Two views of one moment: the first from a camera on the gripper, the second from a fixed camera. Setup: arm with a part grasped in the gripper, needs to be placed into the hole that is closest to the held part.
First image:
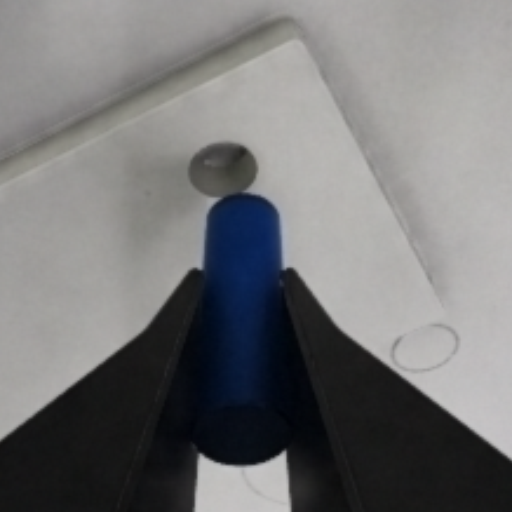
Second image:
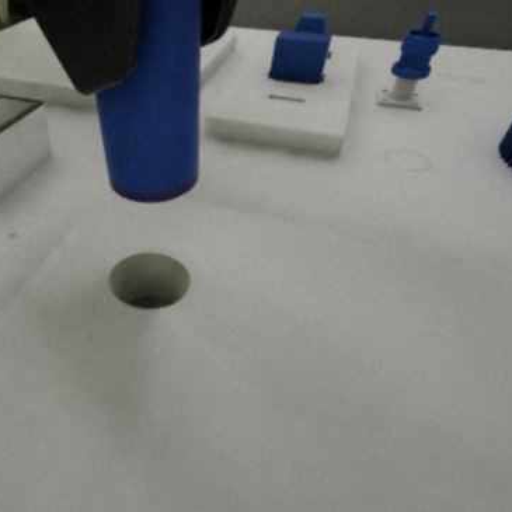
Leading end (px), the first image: (243, 221)
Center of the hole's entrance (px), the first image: (223, 171)
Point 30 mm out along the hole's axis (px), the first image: (233, 258)
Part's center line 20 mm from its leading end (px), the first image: (243, 291)
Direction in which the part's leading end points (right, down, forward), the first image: [-0.03, -0.48, 0.88]
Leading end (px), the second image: (153, 177)
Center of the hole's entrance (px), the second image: (149, 278)
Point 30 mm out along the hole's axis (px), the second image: (150, 141)
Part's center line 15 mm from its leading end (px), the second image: (148, 94)
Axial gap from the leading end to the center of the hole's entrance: 21.4 mm
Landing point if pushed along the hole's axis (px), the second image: (152, 267)
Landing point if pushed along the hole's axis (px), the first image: (235, 162)
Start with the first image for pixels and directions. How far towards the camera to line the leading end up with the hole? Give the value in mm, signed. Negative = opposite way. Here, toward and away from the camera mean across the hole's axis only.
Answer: -2.0
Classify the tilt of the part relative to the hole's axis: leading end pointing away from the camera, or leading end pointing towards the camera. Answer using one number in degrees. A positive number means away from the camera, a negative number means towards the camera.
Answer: +0.6
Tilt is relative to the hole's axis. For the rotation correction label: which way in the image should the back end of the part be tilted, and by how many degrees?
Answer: Right, 5.3°
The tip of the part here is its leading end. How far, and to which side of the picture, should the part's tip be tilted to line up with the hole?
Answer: 5.3° to the left
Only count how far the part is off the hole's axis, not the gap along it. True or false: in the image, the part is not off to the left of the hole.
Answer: True
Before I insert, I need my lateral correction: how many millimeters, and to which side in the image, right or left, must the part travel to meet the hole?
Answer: 3.1 mm, left
